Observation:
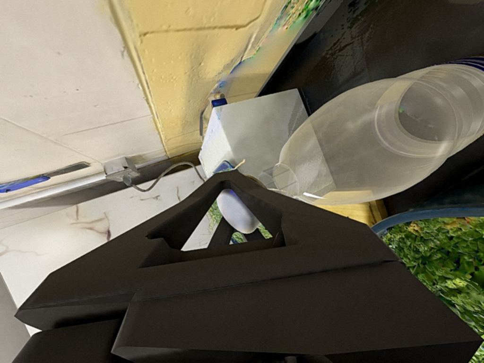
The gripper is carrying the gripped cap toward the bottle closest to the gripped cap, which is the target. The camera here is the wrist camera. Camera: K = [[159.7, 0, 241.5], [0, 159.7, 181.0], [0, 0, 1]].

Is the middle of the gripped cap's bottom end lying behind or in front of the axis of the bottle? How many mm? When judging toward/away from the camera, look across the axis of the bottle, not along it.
0 mm
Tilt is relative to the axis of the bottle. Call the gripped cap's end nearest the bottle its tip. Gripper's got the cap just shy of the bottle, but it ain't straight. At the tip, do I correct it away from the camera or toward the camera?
Toward
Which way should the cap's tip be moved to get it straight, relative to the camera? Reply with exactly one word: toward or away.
toward
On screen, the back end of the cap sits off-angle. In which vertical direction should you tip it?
Up
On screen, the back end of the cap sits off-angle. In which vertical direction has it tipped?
Down
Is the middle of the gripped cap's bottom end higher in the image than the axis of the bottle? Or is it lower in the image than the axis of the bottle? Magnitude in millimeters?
0 mm
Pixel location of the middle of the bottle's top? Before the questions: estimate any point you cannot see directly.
[268, 189]
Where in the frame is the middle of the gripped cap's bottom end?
[252, 197]
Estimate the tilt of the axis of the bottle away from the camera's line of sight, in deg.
62
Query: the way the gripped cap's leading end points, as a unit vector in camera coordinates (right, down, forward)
[0.66, -0.48, 0.58]
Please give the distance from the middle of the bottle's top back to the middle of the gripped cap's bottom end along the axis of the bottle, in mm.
13
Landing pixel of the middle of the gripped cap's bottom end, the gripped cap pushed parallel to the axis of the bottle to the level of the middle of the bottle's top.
[268, 189]
